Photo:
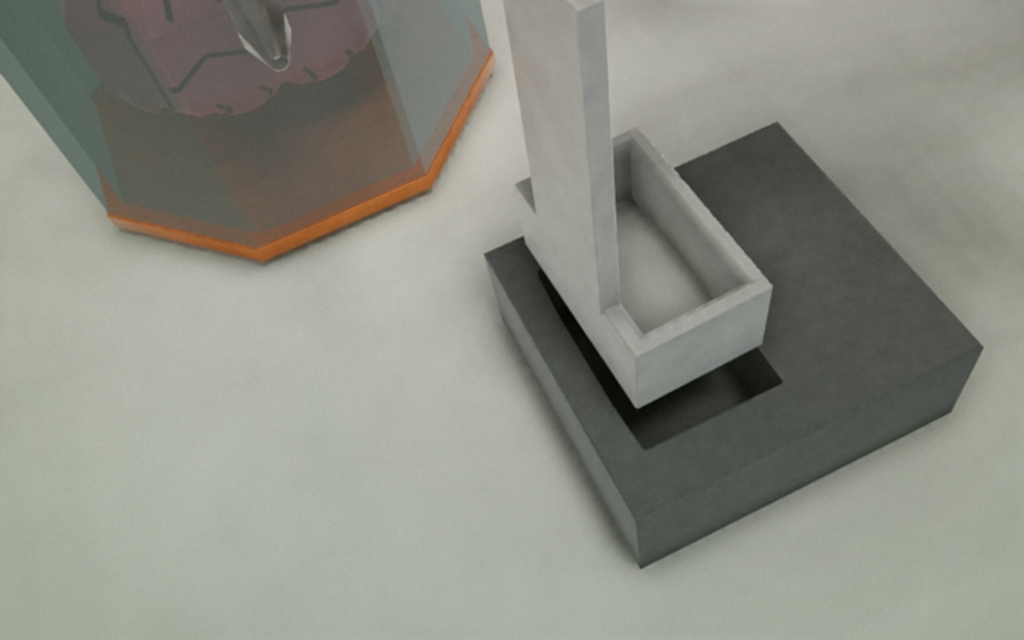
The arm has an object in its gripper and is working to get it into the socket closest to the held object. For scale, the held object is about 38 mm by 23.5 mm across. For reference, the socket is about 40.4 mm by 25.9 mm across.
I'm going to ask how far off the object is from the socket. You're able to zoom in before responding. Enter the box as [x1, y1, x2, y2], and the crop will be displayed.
[330, 0, 940, 610]
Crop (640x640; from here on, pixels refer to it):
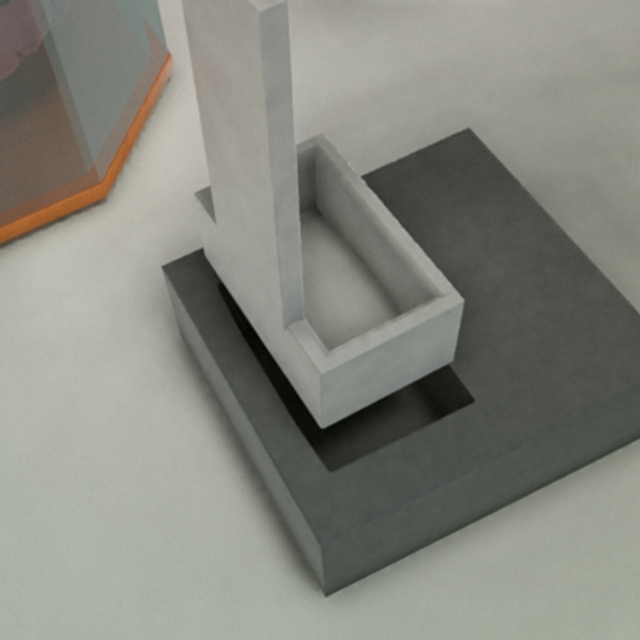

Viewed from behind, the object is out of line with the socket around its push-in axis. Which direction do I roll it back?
Clockwise

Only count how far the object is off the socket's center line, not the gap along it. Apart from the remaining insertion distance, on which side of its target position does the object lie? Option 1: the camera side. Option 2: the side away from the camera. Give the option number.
2

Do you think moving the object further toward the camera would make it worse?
No

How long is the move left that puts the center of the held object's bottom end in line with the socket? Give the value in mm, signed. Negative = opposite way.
-1.9

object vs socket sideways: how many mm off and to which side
1.9 mm, left

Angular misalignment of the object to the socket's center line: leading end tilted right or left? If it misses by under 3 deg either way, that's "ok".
ok

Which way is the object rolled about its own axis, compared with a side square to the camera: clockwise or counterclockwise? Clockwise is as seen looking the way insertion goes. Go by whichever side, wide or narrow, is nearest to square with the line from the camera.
Counterclockwise

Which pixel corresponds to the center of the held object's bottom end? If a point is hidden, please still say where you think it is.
[322, 305]

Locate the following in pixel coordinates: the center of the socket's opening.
[336, 340]

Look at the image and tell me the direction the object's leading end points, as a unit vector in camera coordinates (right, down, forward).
[0.12, 0.54, 0.83]

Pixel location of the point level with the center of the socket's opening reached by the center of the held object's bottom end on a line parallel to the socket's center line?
[324, 328]

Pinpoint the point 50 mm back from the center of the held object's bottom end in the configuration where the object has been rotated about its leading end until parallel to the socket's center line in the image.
[308, 62]
